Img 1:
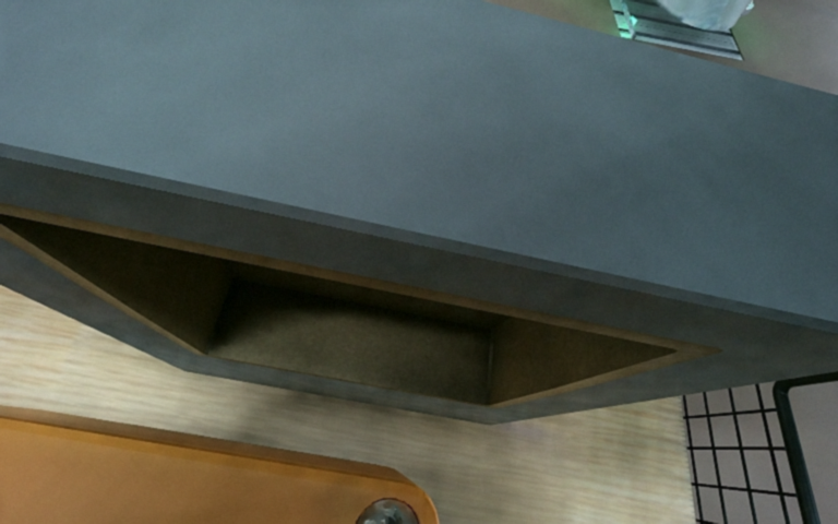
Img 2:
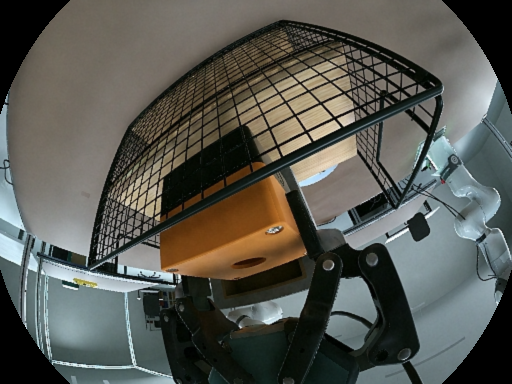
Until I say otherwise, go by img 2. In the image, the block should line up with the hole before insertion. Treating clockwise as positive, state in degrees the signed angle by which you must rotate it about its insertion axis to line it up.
+2°

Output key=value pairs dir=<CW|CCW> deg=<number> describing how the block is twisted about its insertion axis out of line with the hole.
dir=CCW deg=2

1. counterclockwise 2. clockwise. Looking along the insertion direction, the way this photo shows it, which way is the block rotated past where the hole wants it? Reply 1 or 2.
1

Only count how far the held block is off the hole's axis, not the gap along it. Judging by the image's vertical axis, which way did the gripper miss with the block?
Up

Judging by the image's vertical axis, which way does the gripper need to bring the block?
Down

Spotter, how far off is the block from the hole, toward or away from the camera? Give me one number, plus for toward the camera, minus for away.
+9 mm
